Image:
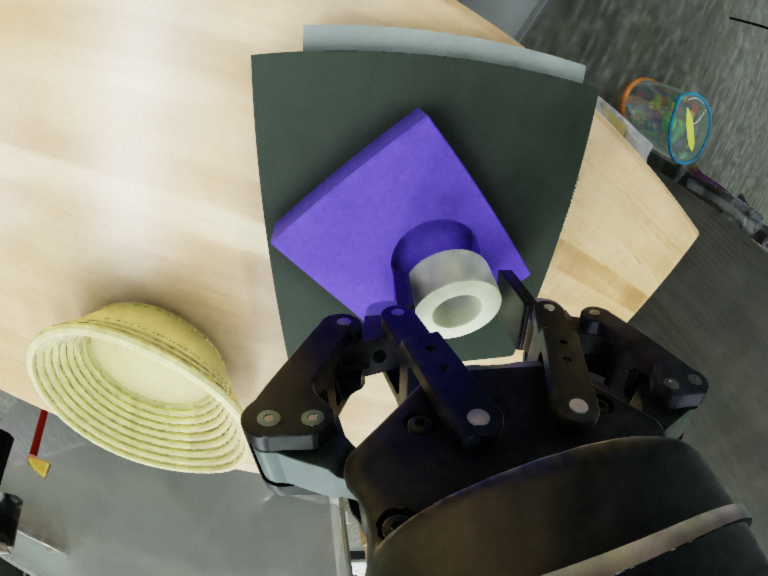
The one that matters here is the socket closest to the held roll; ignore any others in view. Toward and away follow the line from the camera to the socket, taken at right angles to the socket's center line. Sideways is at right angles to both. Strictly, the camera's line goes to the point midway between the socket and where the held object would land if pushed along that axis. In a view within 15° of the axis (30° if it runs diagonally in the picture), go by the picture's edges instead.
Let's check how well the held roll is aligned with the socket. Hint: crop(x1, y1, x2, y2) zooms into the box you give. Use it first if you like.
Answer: crop(360, 180, 530, 350)
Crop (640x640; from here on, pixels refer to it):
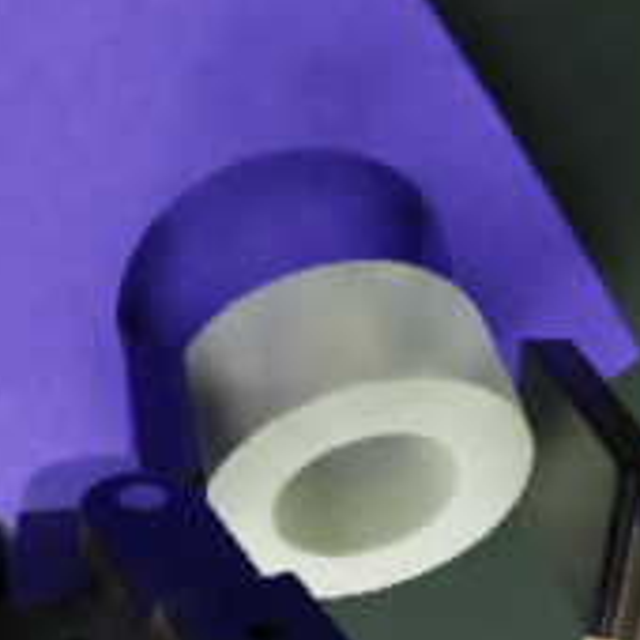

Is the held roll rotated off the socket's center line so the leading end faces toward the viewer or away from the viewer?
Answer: Toward

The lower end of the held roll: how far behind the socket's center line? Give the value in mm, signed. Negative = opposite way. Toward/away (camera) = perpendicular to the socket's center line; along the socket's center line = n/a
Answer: 8.2

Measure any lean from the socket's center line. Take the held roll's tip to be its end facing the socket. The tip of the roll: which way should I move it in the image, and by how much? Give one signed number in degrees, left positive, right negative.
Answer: 4°

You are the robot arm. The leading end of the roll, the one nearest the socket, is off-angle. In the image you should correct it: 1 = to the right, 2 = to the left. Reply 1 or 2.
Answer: 2

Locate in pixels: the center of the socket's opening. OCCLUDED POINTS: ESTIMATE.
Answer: (289, 301)

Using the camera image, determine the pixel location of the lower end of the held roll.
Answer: (328, 380)

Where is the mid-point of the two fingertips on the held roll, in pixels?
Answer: (346, 407)

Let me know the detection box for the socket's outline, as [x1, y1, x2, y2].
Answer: [117, 146, 452, 436]

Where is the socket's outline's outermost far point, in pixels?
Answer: (341, 419)

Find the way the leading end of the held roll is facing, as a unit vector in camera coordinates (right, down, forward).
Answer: [-0.14, -0.74, 0.65]

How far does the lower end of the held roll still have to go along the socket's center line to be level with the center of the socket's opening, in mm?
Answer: 8.1 mm

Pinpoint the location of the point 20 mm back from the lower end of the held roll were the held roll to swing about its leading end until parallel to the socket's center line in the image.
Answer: (372, 480)

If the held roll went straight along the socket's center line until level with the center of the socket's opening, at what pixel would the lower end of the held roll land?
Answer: (312, 344)

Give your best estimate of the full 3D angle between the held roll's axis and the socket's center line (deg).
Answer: 10°

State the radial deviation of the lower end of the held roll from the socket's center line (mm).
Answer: 8.3 mm
